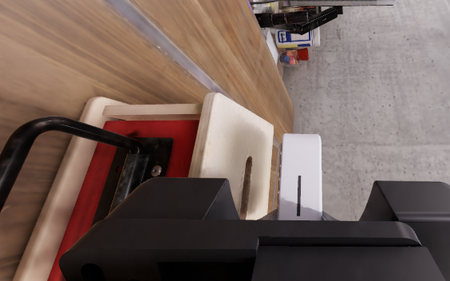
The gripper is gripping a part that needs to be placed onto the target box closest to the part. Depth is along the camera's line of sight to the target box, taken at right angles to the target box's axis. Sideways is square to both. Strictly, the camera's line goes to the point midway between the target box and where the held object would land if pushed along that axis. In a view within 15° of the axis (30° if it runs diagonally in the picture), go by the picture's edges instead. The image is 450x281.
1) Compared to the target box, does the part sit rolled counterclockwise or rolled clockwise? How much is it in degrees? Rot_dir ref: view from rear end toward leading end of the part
clockwise, 1°

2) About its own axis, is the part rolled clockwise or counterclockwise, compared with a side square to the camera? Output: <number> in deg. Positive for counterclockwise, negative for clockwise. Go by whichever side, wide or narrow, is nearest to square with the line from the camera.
+6

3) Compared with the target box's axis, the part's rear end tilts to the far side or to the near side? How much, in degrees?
far side, 10°

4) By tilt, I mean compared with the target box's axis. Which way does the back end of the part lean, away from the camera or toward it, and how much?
Away from the camera, 10 degrees.

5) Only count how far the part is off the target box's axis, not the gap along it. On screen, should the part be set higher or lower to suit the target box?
lower

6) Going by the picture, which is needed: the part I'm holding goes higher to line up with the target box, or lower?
lower

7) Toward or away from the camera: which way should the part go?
Away from the camera

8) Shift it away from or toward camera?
Away

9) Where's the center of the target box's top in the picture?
[246, 189]

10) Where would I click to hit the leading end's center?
[282, 186]

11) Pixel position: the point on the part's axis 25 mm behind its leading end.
[312, 186]

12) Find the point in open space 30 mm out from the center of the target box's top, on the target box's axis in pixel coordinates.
[276, 190]

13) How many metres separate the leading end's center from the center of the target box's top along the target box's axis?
0.0410 m

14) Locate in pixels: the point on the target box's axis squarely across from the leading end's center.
[288, 190]

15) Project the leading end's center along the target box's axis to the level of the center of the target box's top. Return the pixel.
[237, 184]
